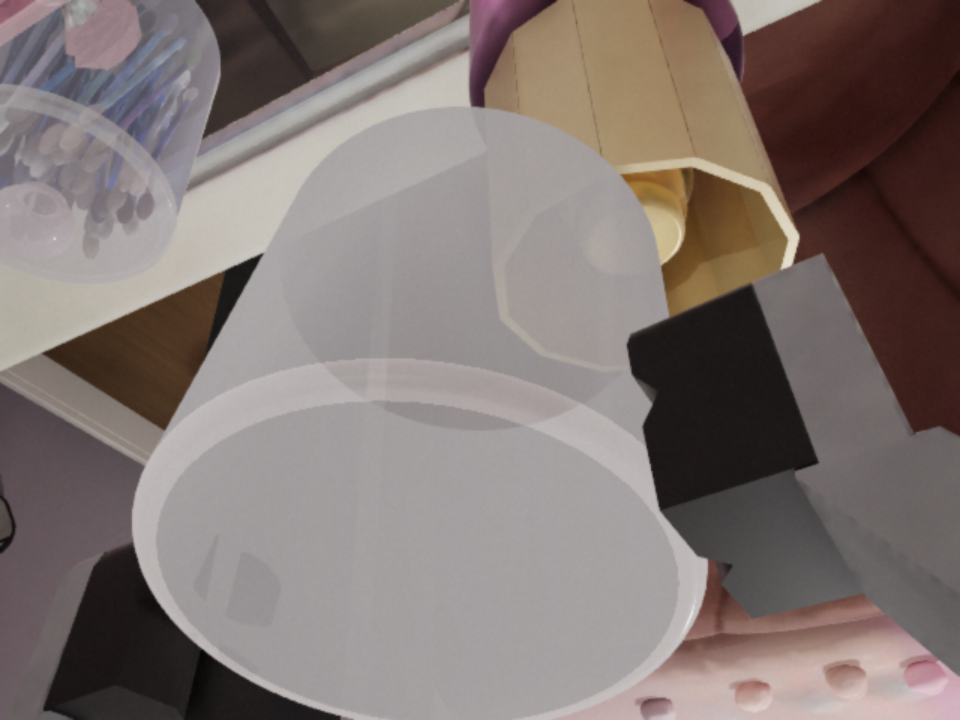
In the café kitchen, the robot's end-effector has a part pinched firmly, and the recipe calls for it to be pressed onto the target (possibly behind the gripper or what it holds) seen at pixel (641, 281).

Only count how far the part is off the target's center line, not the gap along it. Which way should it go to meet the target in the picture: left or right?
Right
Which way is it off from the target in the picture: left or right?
Left
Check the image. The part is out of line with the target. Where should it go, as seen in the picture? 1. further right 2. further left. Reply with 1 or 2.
1
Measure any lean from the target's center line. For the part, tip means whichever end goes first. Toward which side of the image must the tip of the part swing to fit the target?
Left
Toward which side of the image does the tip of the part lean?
Right
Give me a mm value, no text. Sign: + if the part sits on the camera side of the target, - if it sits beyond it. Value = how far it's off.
11.0
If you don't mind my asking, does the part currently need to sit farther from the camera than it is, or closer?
farther
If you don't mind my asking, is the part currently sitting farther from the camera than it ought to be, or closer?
closer
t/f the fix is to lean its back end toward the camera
false
